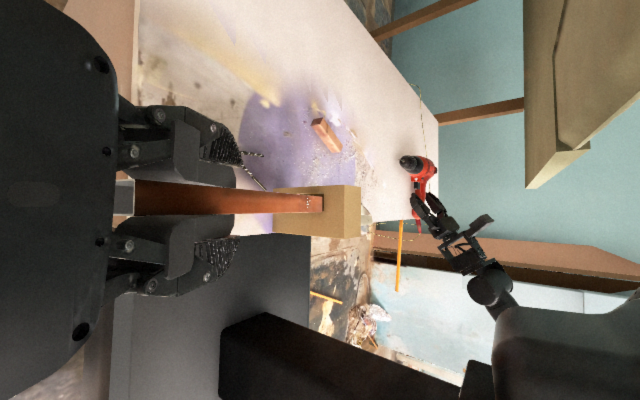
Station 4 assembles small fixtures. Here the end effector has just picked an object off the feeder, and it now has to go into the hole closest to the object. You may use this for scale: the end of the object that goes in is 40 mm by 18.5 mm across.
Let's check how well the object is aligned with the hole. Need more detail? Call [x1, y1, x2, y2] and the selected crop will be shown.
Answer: [180, 130, 360, 310]
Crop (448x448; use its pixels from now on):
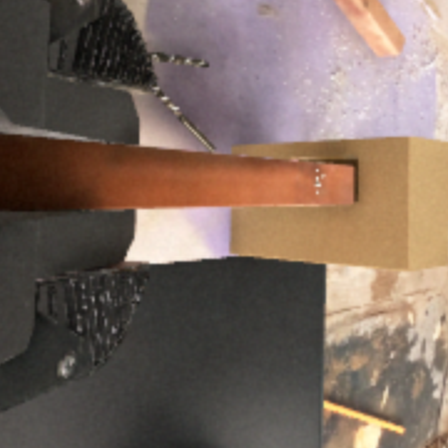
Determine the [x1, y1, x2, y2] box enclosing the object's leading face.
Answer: [284, 165, 354, 204]
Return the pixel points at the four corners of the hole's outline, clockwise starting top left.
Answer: (289, 157), (358, 155), (357, 203), (288, 201)
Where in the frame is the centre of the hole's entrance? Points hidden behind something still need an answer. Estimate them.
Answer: (322, 179)
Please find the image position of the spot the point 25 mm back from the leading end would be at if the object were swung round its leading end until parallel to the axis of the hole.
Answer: (283, 184)
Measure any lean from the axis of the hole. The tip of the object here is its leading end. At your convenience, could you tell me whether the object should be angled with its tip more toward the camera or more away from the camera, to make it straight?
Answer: Toward
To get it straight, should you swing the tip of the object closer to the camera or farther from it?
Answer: closer
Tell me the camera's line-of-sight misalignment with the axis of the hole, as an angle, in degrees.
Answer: 39.3°
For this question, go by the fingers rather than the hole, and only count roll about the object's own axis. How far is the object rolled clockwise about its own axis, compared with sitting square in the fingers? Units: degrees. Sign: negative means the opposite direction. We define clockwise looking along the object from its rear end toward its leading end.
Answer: -2.1
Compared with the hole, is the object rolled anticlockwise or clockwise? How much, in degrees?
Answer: anticlockwise, 0.6°
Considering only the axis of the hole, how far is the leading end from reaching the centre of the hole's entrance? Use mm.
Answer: 6 mm
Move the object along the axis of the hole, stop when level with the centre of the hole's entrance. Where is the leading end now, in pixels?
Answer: (325, 185)
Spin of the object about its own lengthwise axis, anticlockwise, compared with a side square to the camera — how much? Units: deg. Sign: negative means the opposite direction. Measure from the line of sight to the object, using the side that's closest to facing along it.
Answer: 2.0
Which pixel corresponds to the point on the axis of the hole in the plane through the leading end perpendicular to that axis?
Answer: (315, 178)
